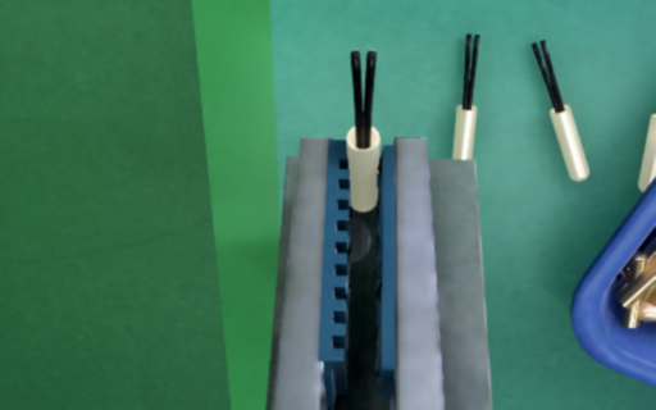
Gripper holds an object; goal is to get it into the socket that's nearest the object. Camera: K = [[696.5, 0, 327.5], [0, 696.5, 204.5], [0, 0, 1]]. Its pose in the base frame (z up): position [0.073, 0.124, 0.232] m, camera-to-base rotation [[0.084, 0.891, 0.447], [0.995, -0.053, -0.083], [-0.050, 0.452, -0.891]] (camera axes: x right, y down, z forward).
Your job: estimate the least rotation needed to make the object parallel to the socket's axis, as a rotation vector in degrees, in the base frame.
[0, 1, 0]
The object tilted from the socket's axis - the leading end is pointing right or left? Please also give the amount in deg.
right, 1°
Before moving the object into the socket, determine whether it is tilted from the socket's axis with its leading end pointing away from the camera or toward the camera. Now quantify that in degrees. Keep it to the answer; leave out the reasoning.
toward, 1°
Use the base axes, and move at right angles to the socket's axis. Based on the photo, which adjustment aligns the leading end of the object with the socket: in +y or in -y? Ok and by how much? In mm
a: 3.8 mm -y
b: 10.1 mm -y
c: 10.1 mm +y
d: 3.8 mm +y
a
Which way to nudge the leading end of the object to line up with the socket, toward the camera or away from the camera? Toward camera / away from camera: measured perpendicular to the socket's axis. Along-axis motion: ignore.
toward
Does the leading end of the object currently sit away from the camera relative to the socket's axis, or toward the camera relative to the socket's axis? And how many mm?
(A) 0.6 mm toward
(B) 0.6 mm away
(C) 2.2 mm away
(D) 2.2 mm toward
C
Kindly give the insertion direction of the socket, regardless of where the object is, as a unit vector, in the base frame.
[0.82, -0.06, -0.57]
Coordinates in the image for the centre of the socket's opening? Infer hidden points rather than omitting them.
(345, 239)
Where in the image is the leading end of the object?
(363, 202)
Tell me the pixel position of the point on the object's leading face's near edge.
(363, 215)
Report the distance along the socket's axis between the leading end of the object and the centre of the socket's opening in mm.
12.7 mm
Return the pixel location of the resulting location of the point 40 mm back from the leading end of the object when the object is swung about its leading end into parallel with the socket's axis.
(365, 74)
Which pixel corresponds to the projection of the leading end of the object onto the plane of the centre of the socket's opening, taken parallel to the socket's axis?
(362, 230)
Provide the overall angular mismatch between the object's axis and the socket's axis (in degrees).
1°
